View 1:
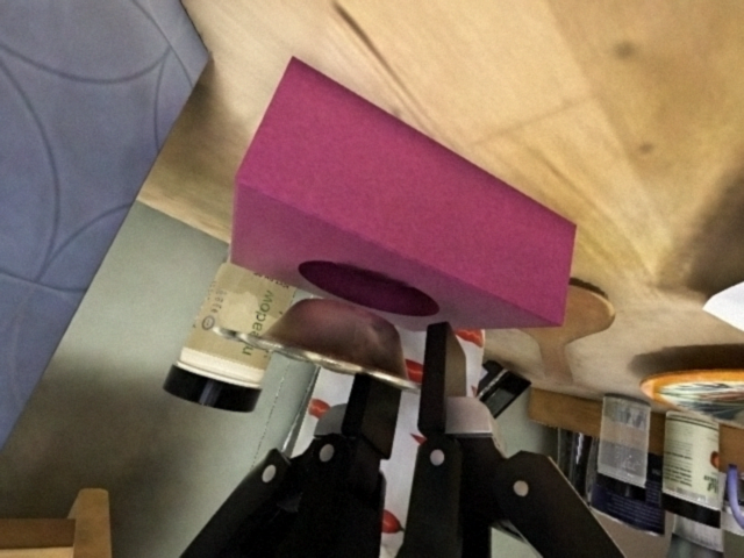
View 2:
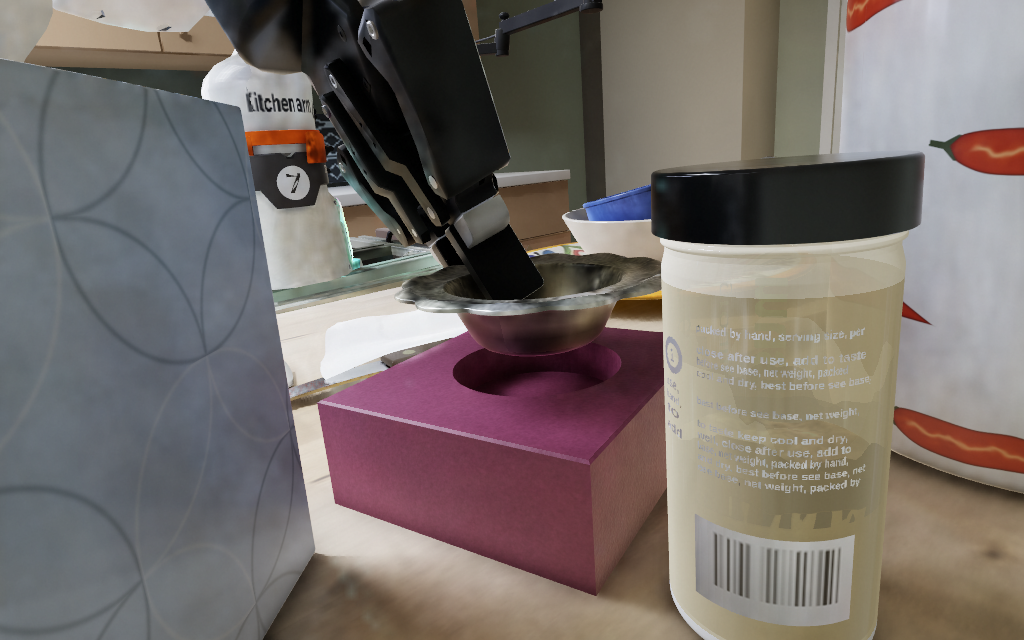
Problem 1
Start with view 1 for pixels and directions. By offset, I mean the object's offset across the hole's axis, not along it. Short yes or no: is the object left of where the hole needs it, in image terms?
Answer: Yes
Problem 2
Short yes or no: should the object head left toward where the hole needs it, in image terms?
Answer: No
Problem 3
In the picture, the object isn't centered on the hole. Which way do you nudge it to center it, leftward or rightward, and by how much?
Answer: Rightward, 4.7 mm
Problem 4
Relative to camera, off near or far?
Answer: Far
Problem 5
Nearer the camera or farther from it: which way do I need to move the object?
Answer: Nearer the camera.
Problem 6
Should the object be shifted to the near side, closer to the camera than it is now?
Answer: Yes
